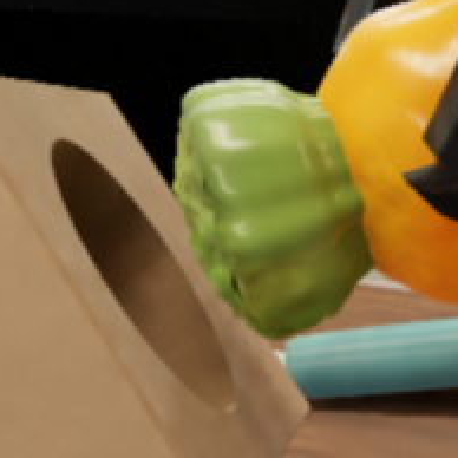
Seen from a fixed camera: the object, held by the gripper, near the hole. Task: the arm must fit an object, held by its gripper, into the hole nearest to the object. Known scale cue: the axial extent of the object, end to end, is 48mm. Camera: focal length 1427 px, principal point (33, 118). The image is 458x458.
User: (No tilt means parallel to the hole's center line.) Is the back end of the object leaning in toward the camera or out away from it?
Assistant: away
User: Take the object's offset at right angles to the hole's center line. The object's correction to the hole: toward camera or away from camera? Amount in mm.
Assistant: Toward camera, 4.1 mm.
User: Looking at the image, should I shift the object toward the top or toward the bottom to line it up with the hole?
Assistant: Shift it toward the bottom of the image.
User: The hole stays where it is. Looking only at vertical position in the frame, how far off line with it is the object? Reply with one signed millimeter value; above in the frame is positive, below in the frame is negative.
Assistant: +2.3 mm
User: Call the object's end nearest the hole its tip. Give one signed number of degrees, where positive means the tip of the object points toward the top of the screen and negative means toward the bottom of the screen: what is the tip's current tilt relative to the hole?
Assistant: 17.7
